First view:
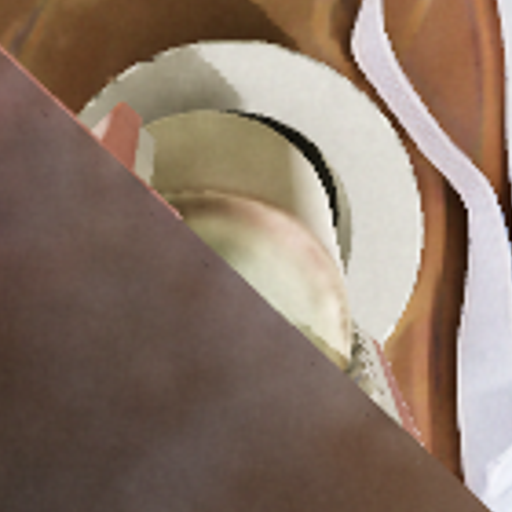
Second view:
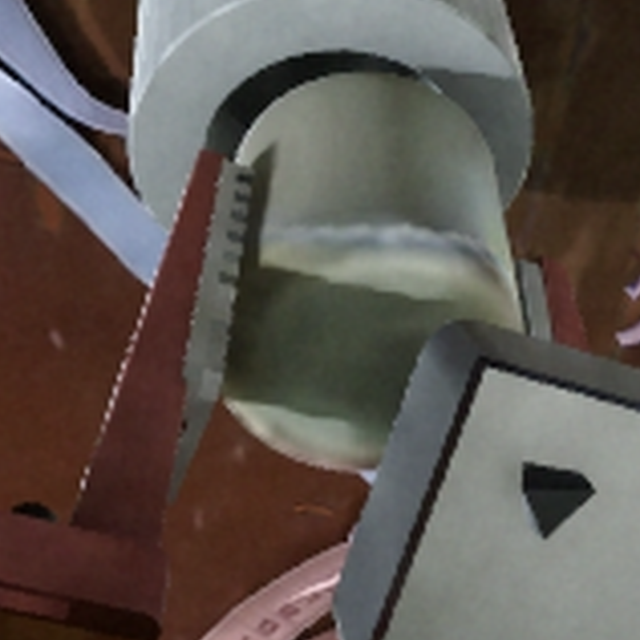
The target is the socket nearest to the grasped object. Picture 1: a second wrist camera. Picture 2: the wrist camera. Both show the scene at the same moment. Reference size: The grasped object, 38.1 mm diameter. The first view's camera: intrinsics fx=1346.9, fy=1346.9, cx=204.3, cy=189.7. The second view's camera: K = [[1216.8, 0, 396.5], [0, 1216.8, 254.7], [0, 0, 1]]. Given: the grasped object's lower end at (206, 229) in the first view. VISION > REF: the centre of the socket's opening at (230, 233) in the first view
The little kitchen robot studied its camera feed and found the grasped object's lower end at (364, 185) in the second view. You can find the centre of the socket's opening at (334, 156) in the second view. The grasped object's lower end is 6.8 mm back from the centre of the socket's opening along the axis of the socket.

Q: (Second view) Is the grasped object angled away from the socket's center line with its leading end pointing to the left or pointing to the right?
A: right
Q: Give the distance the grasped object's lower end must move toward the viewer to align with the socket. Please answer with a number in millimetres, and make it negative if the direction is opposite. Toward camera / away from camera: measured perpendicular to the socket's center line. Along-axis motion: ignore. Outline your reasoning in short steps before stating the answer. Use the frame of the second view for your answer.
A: Leading end at (364, 185), socket at (334, 156)
Gap along the axis ≈ 6.8 mm
Pushed straight in, it lands at (361, 155)
Its miss has a component of 1.2 px away from the viewer
Scale that way ≈ 5.07 px/mm
Offset = 1.2 / 5.07 = 0.2 mm
Final answer: +0.2
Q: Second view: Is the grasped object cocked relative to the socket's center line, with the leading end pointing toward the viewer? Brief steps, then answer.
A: If it were straight, the grasped object would be seen about 42° from end-on
It's seen about 31° from end-on
Its tail end leans 42 - 31 = 11° toward the viewer, so its leading end points away from the viewer
Final answer: no
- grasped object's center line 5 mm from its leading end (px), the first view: (206, 240)
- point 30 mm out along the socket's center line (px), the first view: (233, 264)
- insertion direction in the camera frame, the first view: [0.01, -0.11, 0.99]
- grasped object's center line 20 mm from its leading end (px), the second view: (365, 262)
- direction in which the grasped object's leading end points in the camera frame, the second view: [-0.03, -0.56, 0.83]
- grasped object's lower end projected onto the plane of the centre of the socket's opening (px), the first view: (206, 223)
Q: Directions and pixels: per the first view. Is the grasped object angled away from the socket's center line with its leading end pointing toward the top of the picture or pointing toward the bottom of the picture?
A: up
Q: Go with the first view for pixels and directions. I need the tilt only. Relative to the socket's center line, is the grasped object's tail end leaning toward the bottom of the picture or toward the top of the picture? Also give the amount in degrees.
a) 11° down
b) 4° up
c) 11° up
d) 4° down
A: a
